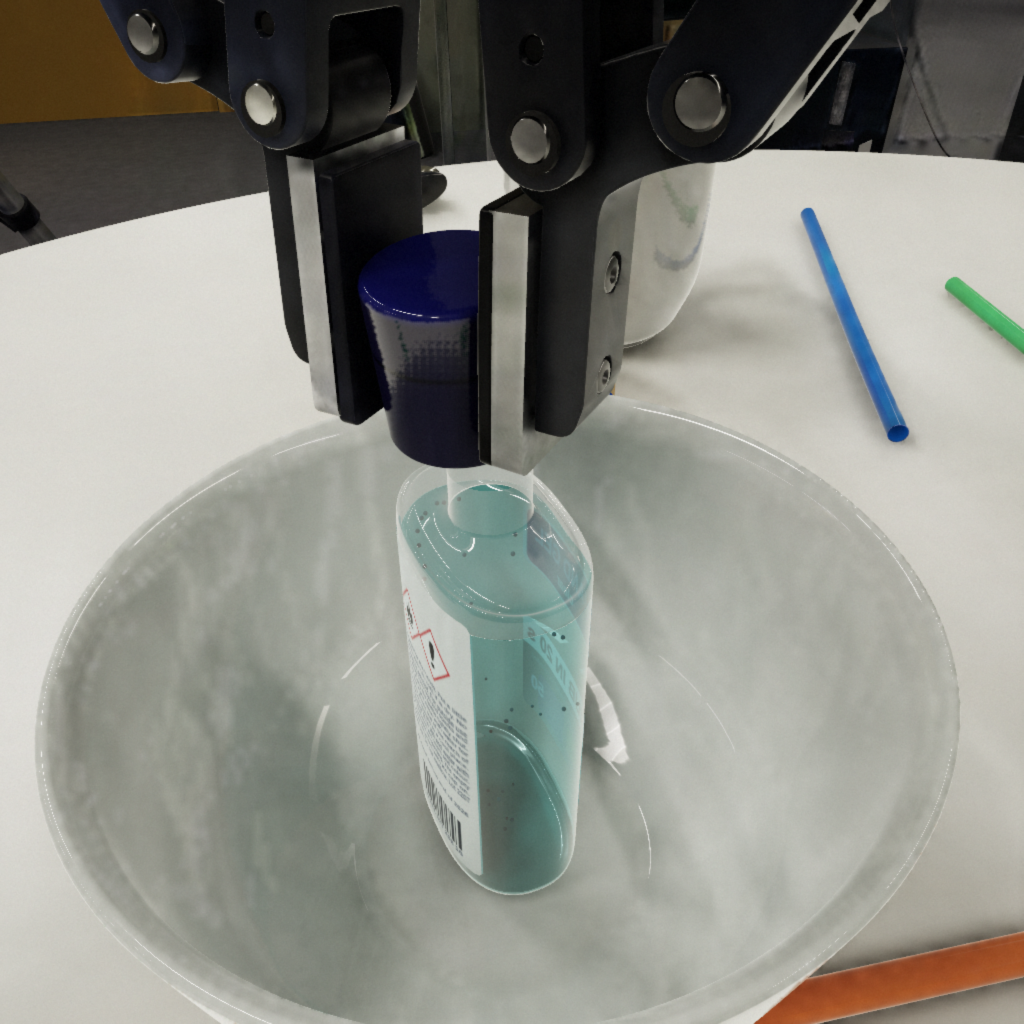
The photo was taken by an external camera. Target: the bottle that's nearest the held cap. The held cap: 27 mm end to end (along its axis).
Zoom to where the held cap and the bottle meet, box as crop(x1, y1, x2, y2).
crop(170, 180, 720, 730)
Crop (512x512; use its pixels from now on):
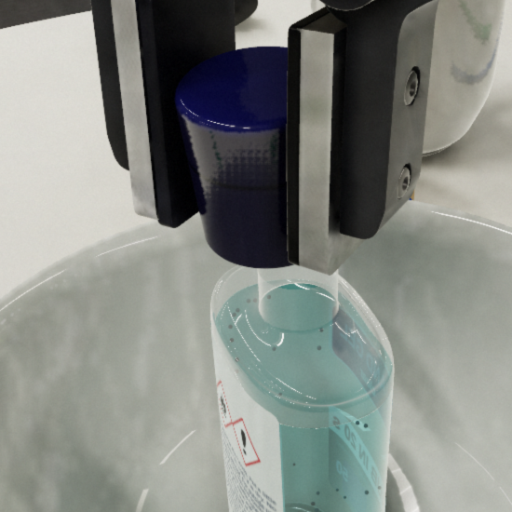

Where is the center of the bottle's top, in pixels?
(297, 306)

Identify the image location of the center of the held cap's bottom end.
(274, 223)

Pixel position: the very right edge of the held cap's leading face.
(344, 217)

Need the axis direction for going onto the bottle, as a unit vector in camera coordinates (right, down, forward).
[0.01, 0.80, 0.60]

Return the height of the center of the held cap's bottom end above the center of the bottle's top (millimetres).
23 mm

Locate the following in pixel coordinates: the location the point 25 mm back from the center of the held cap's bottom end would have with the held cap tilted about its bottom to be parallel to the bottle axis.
(268, 82)

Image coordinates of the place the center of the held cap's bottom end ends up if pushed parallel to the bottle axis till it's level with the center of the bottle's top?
(278, 327)

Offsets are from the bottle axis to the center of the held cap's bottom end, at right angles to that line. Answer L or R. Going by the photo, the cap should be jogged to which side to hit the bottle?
R

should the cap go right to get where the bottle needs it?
yes

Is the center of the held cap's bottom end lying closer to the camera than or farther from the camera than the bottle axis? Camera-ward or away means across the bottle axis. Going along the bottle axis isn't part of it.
Closer

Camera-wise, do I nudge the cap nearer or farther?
farther

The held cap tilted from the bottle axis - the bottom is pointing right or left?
Right

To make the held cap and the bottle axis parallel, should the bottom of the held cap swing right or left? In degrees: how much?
Left, 4°

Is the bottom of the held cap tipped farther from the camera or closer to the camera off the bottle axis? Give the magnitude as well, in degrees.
Farther, 6°

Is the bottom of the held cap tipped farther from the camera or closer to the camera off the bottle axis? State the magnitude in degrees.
Farther, 6°

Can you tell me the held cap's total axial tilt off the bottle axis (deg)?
8°
